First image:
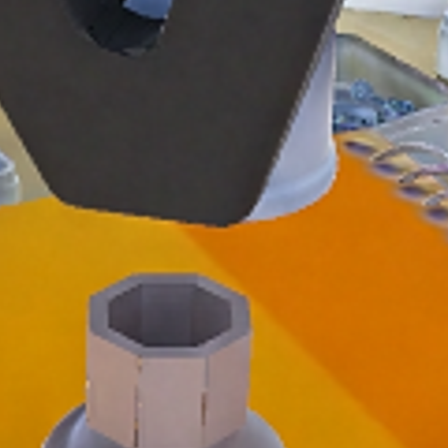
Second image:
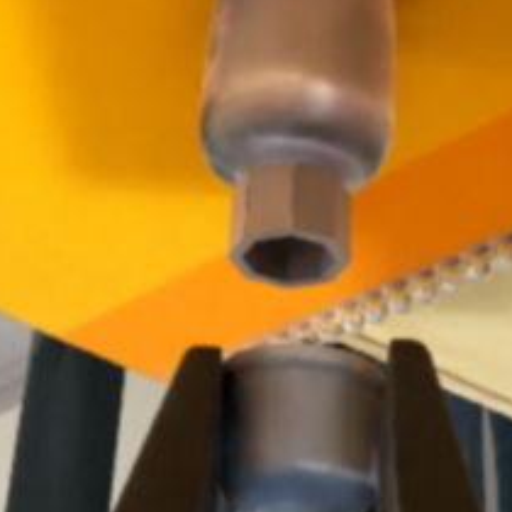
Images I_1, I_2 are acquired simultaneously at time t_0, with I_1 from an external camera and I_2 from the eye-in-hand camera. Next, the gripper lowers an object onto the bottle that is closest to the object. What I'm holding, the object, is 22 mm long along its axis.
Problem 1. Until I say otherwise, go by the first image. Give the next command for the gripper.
Move the object 3 mm to the left and 1 mm nearer to the camera. Then push it straight on.
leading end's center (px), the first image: (219, 169)
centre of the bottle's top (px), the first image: (170, 314)
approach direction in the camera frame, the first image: [-0.10, 0.90, 0.43]
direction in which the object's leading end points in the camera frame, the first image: [-0.10, 0.90, 0.43]
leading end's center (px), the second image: (300, 376)
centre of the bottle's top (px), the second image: (288, 259)
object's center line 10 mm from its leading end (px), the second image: (297, 470)
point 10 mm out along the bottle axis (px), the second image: (285, 346)
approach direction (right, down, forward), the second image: [0.08, -0.85, 0.52]
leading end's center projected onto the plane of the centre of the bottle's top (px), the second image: (304, 273)
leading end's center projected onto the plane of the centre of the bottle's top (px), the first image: (212, 310)
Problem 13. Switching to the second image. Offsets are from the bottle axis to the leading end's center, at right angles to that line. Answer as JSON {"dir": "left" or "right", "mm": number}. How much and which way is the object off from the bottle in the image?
{"dir": "right", "mm": 2}
